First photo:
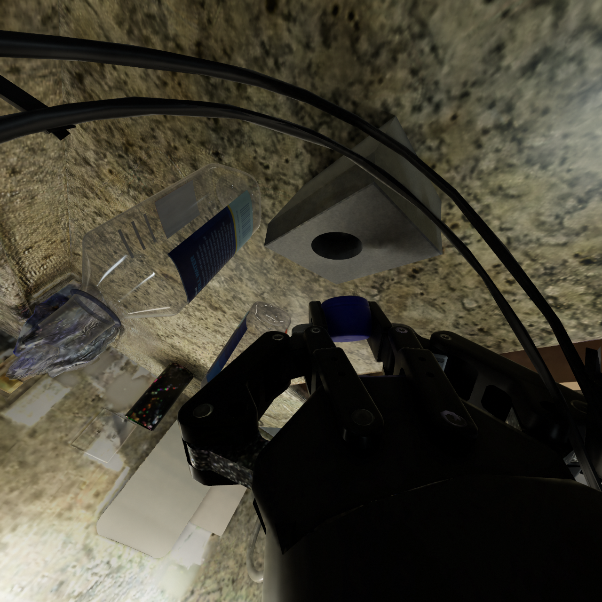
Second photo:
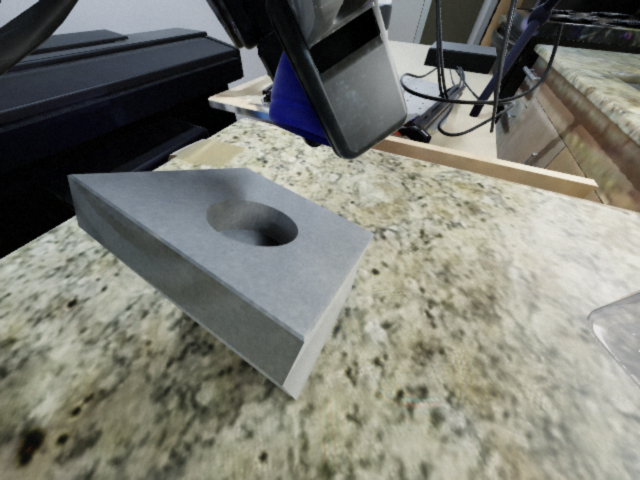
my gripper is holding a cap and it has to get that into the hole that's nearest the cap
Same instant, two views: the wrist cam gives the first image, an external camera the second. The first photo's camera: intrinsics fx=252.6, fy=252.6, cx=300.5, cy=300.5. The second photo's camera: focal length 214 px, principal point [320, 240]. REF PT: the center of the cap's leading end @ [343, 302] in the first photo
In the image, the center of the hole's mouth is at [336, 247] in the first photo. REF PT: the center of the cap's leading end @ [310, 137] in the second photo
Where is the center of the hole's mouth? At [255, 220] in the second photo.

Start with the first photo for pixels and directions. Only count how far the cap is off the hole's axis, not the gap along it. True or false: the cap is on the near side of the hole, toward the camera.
False
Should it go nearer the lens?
Yes
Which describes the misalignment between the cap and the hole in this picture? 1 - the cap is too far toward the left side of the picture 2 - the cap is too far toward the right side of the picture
2
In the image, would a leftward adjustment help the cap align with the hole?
Yes
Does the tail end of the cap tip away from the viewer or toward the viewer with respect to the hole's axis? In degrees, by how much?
away, 3°
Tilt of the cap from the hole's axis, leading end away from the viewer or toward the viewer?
toward
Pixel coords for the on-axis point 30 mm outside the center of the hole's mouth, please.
[333, 291]
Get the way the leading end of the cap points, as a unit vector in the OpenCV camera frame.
[-0.04, -0.95, 0.30]
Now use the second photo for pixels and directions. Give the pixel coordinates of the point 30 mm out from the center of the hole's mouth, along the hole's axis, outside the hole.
[275, 132]
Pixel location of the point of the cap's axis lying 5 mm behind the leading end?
[314, 121]
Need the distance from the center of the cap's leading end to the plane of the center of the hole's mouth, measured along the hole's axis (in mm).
31.5 mm
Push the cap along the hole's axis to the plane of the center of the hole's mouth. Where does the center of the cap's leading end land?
[286, 216]
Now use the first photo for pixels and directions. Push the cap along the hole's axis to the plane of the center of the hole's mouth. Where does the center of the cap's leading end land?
[346, 258]
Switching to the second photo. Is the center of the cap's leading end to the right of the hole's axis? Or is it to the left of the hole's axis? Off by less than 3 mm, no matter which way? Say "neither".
right
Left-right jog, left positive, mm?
11.0 mm
